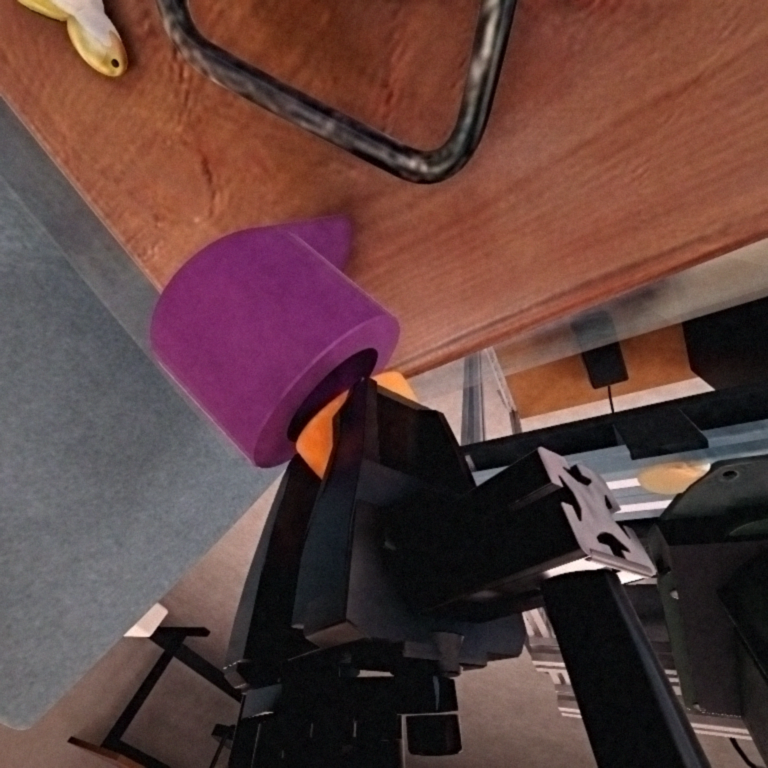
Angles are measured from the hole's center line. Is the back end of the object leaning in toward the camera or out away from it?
toward
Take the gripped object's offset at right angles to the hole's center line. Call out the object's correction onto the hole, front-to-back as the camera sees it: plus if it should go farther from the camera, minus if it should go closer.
+3 mm
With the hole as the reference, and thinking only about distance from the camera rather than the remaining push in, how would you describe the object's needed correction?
Further from the camera
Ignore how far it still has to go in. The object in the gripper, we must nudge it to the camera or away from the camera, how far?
Away from the camera, 3 mm.
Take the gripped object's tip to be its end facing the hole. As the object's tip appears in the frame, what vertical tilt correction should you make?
Tip tilted down
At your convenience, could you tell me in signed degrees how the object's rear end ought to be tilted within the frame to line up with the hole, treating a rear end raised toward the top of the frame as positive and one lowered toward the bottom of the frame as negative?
+10°
